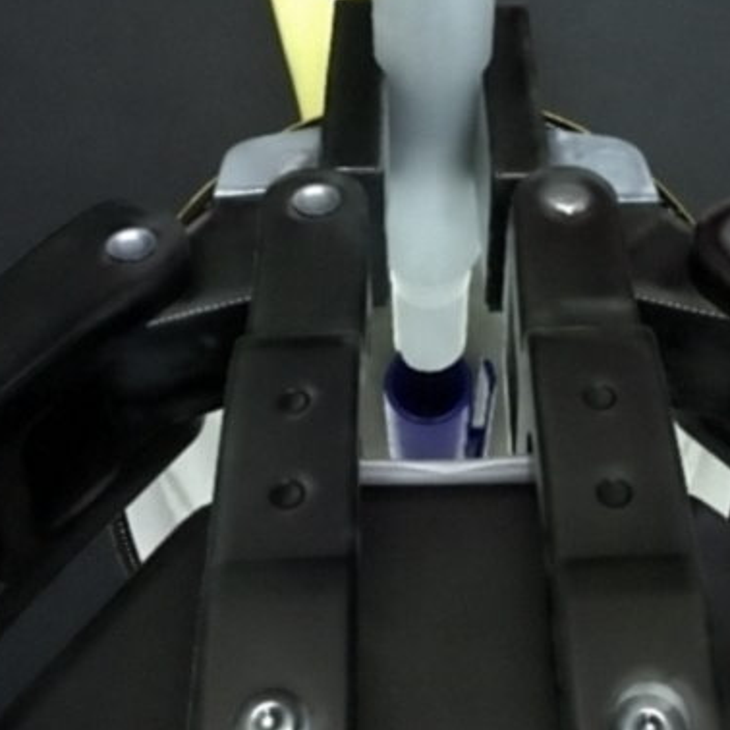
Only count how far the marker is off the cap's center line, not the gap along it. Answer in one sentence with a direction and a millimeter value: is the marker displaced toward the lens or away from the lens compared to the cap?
It is displaced 1.9 mm toward the lens.
